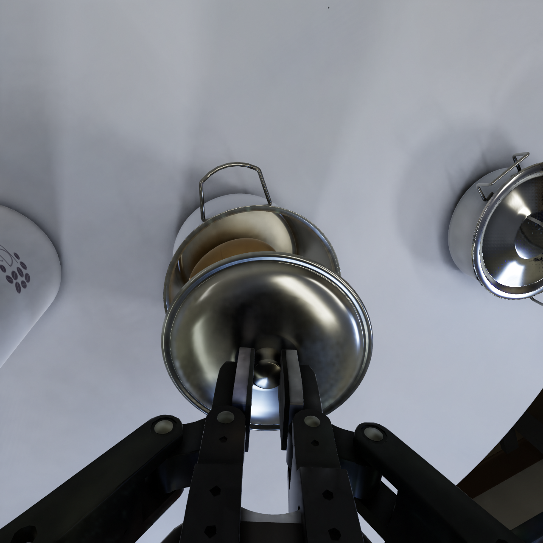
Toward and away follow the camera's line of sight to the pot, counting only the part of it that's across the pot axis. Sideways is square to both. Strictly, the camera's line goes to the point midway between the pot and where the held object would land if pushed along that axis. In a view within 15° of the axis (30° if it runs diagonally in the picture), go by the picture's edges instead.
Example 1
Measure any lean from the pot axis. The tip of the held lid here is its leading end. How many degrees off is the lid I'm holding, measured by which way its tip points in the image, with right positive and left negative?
12°
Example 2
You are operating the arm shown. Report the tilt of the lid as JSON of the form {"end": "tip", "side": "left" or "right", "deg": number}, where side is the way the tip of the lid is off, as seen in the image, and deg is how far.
{"end": "tip", "side": "right", "deg": 12}
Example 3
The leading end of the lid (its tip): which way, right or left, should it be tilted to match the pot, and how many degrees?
Left, 12°
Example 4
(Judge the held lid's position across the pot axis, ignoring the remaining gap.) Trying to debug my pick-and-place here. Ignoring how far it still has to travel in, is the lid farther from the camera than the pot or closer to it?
Farther
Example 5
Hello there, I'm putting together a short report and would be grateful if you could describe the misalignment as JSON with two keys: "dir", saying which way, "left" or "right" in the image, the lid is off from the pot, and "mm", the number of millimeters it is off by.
{"dir": "left", "mm": 6.1}
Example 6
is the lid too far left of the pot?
yes
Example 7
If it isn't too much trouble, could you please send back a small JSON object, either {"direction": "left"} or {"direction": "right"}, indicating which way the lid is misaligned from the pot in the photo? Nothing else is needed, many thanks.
{"direction": "left"}
